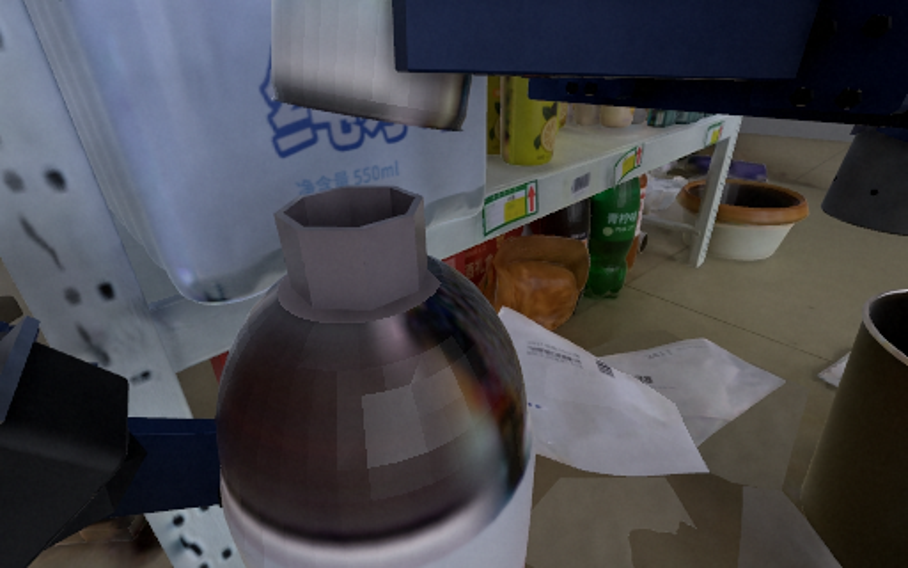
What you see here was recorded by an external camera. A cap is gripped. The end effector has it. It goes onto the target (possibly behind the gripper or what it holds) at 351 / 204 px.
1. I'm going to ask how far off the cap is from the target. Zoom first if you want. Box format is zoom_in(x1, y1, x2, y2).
zoom_in(200, 0, 530, 330)
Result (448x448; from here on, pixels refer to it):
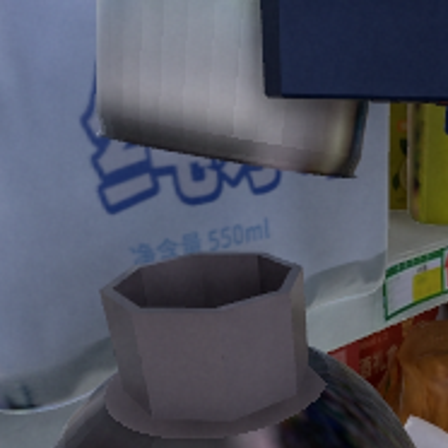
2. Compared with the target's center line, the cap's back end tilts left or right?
Right
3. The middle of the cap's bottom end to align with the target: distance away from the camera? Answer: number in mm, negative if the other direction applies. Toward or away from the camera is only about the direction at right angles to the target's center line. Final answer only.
-2.0
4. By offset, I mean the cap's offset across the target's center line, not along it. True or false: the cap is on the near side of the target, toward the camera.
False
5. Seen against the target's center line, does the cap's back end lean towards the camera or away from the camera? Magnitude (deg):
4° away
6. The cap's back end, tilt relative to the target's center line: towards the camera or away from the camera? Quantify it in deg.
4° away
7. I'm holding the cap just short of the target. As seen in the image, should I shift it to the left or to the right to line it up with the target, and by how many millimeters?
To the left, 5.5 mm
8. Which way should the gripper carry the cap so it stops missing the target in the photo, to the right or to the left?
It should carry it to the left.
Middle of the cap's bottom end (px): (233, 155)
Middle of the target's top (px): (205, 277)
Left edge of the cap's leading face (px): (97, 133)
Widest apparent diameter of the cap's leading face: 265 px
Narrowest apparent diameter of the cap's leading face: 11 px
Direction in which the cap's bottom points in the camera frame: [-0.16, 0.91, 0.37]
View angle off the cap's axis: 88°
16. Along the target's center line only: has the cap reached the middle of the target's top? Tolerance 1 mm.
No
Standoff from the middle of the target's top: 14.7 mm
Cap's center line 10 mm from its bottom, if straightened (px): (223, 65)
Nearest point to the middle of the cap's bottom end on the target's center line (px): (188, 160)
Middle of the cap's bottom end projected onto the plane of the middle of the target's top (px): (245, 269)
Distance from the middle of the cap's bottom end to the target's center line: 5.9 mm
